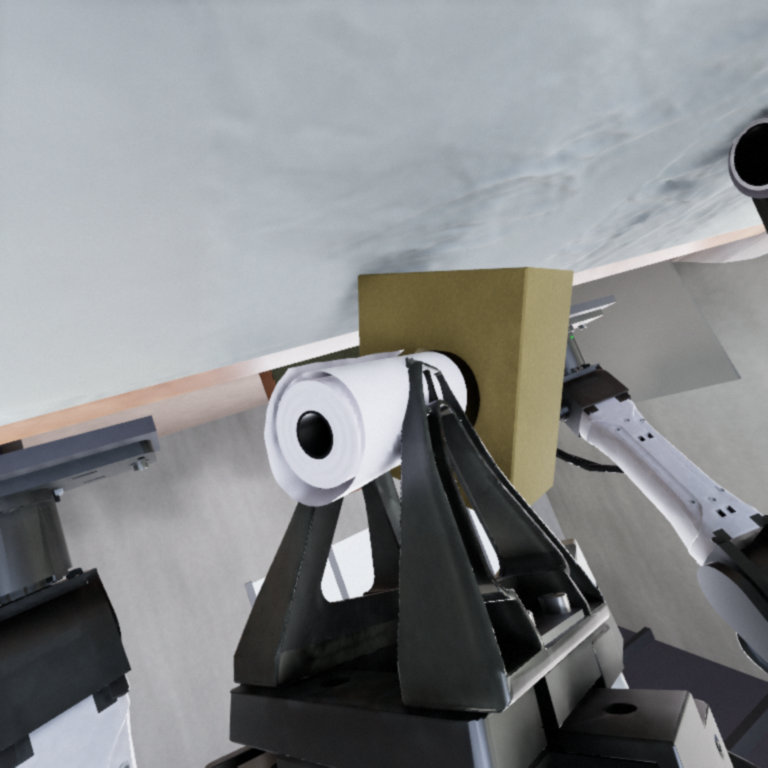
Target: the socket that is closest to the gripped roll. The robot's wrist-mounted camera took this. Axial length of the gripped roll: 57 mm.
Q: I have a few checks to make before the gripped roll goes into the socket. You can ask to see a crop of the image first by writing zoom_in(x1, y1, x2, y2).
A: zoom_in(170, 150, 550, 530)
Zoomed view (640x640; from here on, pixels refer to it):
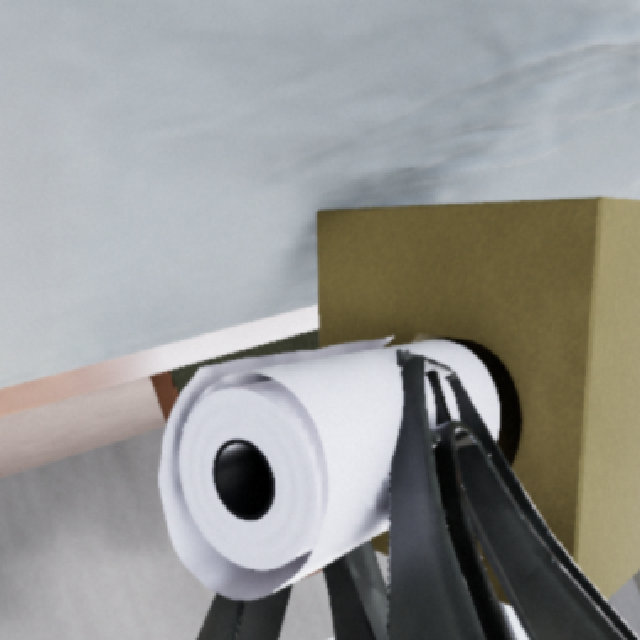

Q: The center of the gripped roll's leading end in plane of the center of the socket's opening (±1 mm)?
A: no
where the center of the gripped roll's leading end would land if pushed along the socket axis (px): (441, 414)
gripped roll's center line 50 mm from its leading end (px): (265, 476)
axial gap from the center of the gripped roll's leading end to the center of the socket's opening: 7 mm

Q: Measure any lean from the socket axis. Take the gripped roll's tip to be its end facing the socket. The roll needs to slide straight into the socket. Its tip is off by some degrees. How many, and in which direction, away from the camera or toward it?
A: 10 degrees, away from the camera.

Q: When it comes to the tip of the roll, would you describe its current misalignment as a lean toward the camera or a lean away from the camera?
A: Away
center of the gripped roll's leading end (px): (421, 420)
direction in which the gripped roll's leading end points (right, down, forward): [0.55, -0.14, 0.82]
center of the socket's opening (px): (445, 422)

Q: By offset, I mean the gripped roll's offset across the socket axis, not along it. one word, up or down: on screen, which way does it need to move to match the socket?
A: down

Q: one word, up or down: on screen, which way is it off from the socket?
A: up
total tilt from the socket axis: 10°
